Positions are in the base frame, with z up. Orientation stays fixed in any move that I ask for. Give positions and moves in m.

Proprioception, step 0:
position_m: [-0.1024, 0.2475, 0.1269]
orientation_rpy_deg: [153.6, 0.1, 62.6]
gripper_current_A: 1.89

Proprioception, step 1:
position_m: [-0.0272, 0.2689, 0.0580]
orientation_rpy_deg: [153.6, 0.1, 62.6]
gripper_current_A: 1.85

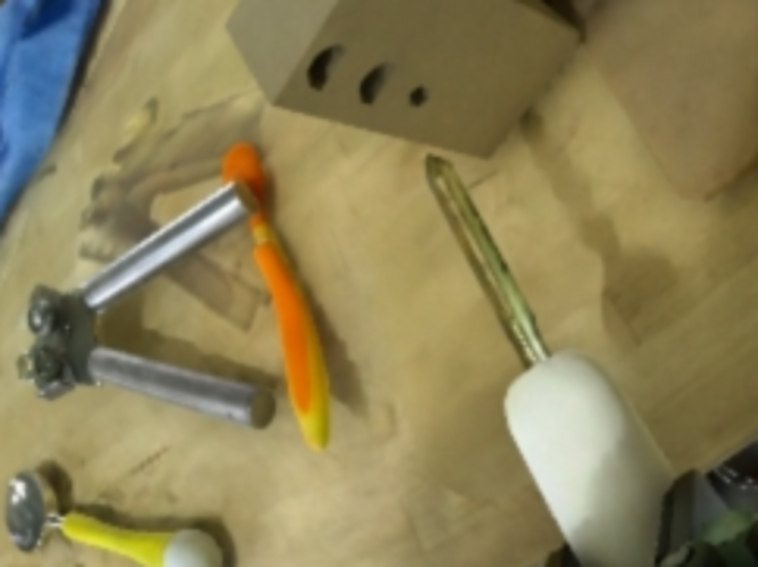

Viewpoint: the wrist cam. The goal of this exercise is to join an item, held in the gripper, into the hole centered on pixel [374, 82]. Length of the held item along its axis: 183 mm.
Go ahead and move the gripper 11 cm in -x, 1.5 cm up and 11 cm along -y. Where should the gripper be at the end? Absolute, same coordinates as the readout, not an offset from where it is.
[-0.1372, 0.1589, 0.0730]
